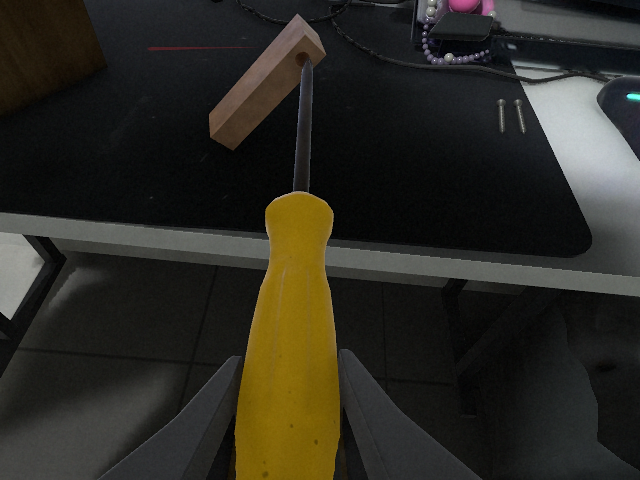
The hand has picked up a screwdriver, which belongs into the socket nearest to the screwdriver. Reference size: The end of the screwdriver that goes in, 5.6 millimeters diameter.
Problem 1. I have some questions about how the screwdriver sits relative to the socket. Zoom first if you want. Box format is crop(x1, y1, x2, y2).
crop(240, 10, 340, 110)
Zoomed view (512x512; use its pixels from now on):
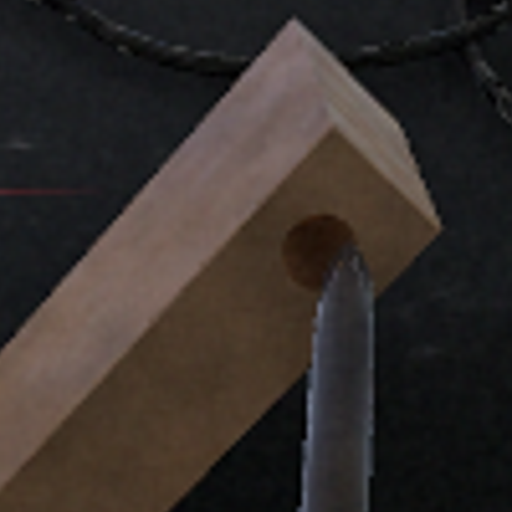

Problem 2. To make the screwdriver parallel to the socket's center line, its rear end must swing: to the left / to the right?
Right

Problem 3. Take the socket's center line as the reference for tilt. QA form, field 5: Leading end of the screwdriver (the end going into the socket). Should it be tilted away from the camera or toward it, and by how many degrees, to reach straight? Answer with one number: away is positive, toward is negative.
-4°

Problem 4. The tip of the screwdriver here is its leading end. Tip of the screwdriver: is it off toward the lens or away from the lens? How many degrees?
Away from the lens, 4°

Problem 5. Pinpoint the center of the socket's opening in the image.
(320,252)

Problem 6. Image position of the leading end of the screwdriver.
(349,245)

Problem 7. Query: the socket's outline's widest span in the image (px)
80

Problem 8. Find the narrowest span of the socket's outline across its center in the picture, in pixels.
73

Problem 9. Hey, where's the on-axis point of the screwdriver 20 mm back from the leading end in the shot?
(343,348)

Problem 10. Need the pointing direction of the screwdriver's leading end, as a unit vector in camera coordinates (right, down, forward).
[0.01, -0.79, 0.61]

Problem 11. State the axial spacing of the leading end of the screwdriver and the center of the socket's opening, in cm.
0.24

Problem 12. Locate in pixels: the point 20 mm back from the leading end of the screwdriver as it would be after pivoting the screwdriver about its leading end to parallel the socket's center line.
(385,347)

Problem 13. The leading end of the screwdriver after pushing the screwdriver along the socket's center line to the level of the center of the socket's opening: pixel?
(345,234)
